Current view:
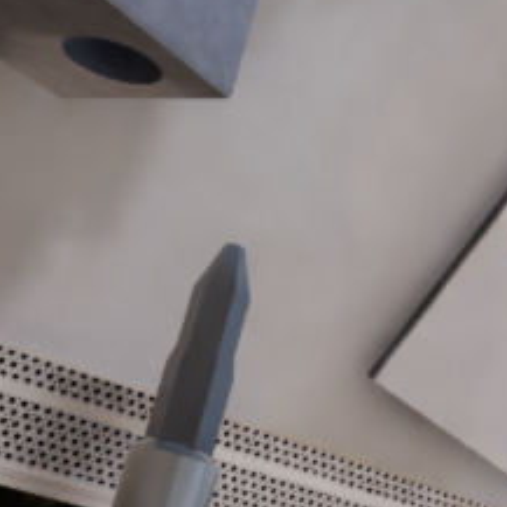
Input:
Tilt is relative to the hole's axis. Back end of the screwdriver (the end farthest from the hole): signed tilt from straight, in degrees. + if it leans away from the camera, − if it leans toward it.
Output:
-5°
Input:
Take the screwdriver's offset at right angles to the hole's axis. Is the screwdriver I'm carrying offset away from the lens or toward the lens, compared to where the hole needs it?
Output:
It's offset away from the lens.
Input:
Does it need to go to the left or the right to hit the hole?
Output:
left
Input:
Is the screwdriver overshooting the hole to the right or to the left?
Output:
right
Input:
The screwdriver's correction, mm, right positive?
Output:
-16.9 mm
